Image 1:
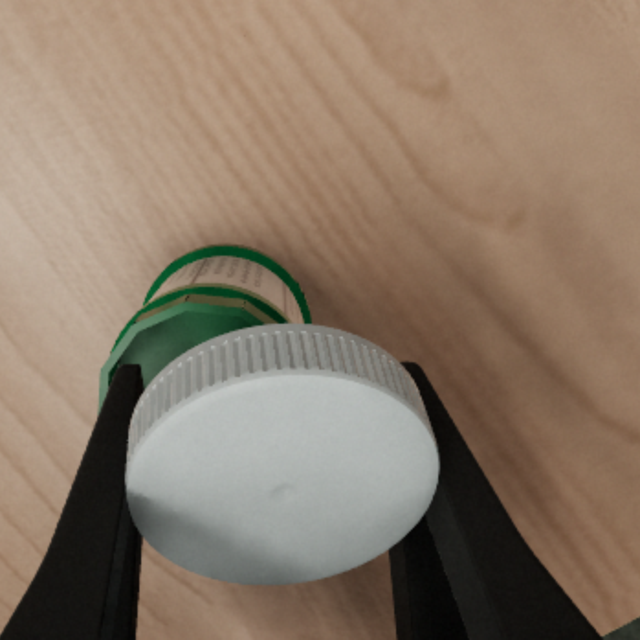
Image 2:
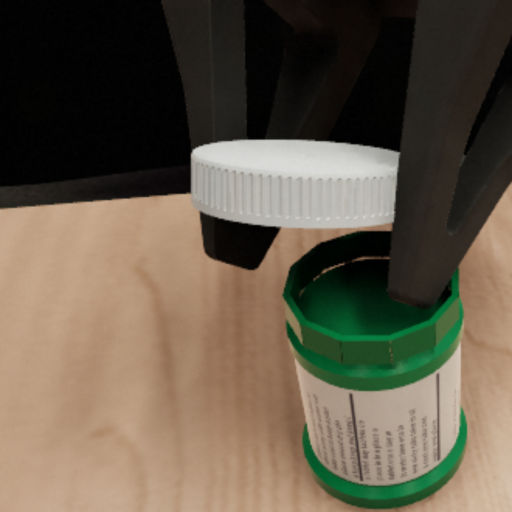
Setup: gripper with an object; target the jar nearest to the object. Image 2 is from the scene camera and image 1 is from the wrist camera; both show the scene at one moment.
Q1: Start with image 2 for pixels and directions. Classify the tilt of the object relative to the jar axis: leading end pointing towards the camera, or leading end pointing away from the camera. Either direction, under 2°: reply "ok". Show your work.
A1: If it were straight, the object would be seen about 57° from end-on
It's seen about 78° from end-on
Its back end leans 78 - 57 = 21° away from the camera, so its leading end points towards the camera
Answer: Towards

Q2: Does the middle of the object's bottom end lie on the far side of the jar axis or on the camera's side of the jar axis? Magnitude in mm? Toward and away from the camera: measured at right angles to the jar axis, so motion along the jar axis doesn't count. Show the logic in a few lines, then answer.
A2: Image 2: leading end at (307, 202), jar at (373, 280)
Image 1: leading end at (278, 442), jar at (204, 408)
Let g be the gap along the axis, d the offset away from image 2's camera, and s the offset to the right in image 2
s ≈ -10.8 mm
In image 2 it looks 15.7 mm out along the axis: 0.78 g + 0.63 d + 0.03 s = 15.7
In image 1 it looks 11.3 mm across the axis (right is positive): 0.77 d - 0.64 s = 11.3
Solving: g = 15.9 mm, d = 5.7 mm
Answer: Far side, 5.7 mm

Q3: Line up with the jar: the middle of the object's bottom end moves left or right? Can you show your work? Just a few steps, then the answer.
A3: Leading end at (307, 202), jar at (373, 280)
Gap along the axis ≈ 16.0 mm
Pushed straight on, it lands at (317, 269)
Its miss has a component of 54.4 px left
Scale that way ≈ 5.05 px/mm
Offset = 54.4 / 5.05 = 10.8 mm
Answer: Right

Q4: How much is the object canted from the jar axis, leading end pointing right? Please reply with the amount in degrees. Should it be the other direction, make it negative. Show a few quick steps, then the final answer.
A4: Leading end at (307, 202)
10 mm back along its center line: (308, 149)
If it were straight, that would be at (301, 156)
The difference has a component of 7.4 px right
At about 5.6 px/mm, that's 7.4 / 5.6 = 1.3 mm
Its back end leans asin(1.3 / 10) = 7° that way, so its leading end points left
Answer: -7

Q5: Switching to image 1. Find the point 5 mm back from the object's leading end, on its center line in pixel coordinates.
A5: (282, 469)

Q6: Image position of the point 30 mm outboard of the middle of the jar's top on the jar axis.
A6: (178, 501)

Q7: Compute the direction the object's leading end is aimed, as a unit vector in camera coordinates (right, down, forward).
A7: [-0.09, -0.58, 0.81]

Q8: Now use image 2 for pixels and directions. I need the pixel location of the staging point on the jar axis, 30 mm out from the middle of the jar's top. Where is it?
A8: (362, 147)

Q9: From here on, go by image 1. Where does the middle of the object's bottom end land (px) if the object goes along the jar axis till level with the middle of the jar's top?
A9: (278, 400)

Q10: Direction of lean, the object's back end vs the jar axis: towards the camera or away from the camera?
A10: Away
